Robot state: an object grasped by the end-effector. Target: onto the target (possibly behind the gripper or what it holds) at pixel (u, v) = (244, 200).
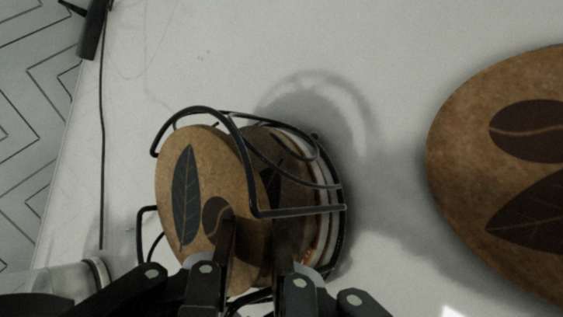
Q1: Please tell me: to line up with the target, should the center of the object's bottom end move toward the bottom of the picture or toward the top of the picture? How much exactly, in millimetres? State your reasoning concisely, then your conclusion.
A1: Leading end at [209, 204], target at [244, 200]
Gap along the axis ≈ 26.1 mm
Pushed straight on, it lands at [240, 202]
Its miss has a component of 2.0 px toward the bottom of the picture
Scale that way ≈ 1.61 px/mm
Offset = 2.0 / 1.61 = 1.2 mm
So: up, 1.2 mm

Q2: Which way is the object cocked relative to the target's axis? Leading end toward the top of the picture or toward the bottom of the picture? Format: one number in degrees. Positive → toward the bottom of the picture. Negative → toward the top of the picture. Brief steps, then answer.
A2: Leading end at [209, 204]
10 mm back along its center line: [196, 209]
If it were straight, that would be at [195, 204]
The difference has a component of 5.1 px toward the bottom of the picture
At about 1.81 px/mm, that's 5.1 / 1.81 = 2.8 mm
Its rear end leans asin(2.8 / 10) = 16° that way, so its leading end points toward the top of the picture
So: -16

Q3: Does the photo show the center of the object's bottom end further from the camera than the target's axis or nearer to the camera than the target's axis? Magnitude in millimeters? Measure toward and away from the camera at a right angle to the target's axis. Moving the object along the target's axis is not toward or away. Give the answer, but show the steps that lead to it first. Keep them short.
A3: Leading end at [209, 204], target at [244, 200]
Gap along the axis ≈ 26.1 mm
Pushed straight on, it lands at [240, 202]
Its miss has a component of 4.3 px further from the camera
Scale that way ≈ 1.03 px/mm
Offset = 4.3 / 1.03 = 4.2 mm
So: further, 4.2 mm

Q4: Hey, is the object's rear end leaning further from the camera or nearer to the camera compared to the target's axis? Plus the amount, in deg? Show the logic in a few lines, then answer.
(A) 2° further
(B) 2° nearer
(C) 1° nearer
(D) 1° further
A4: Leading end at [209, 204]
10 mm back along its center line: [196, 209]
If it were straight, that would be at [195, 204]
The difference has a component of 0.3 px nearer to the camera
At about 0.97 px/mm, that's 0.3 / 0.97 = 0.3 mm
Its rear end leans asin(0.3 / 10) = 2° that way, so its leading end points further from the camera
So: B
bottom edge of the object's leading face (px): [228, 288]
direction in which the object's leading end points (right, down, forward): [0.69, -0.07, 0.72]
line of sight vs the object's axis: 54°
